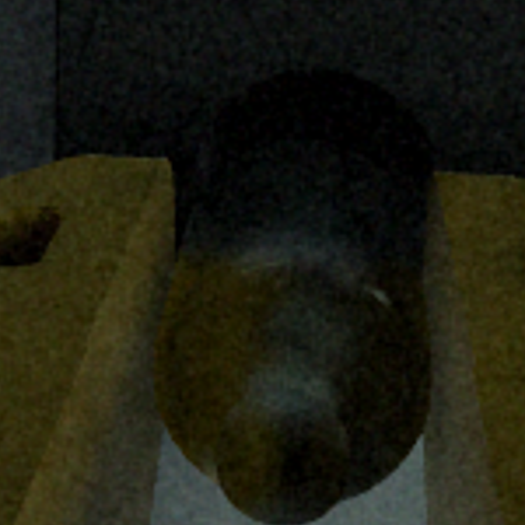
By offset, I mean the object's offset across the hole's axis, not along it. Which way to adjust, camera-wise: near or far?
Near.

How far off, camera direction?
2.6 mm too far from the camera.

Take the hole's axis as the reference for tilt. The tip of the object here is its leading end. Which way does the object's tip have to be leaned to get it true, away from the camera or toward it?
Away
